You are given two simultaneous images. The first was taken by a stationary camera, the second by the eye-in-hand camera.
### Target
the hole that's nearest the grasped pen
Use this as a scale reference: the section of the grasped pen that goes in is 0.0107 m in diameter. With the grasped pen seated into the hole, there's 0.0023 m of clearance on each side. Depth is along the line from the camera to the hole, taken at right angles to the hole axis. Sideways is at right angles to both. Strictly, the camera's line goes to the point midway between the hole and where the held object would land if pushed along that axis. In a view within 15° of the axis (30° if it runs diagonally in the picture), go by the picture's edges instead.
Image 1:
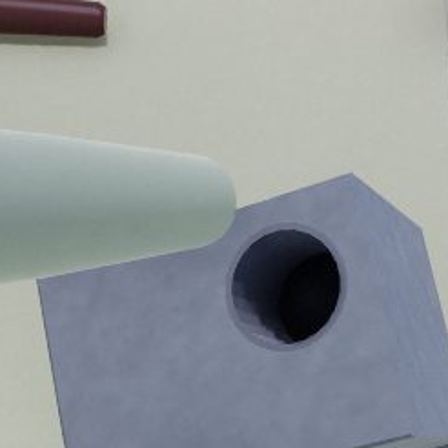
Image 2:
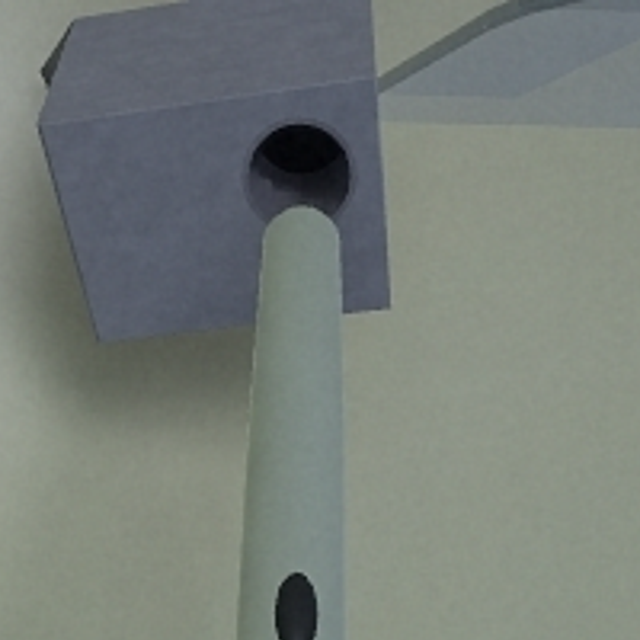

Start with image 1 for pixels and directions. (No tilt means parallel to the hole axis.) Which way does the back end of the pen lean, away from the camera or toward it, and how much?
Toward the camera, 7 degrees.
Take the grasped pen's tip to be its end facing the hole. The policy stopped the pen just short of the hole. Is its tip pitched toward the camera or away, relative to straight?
Its tip is pitched away from the camera.
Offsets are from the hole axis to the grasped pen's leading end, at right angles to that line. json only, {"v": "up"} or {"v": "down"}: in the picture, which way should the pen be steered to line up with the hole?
{"v": "down"}
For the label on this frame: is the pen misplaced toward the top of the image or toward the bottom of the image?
Top
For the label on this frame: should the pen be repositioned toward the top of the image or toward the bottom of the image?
Bottom
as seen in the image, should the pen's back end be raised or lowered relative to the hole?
it should be raised.
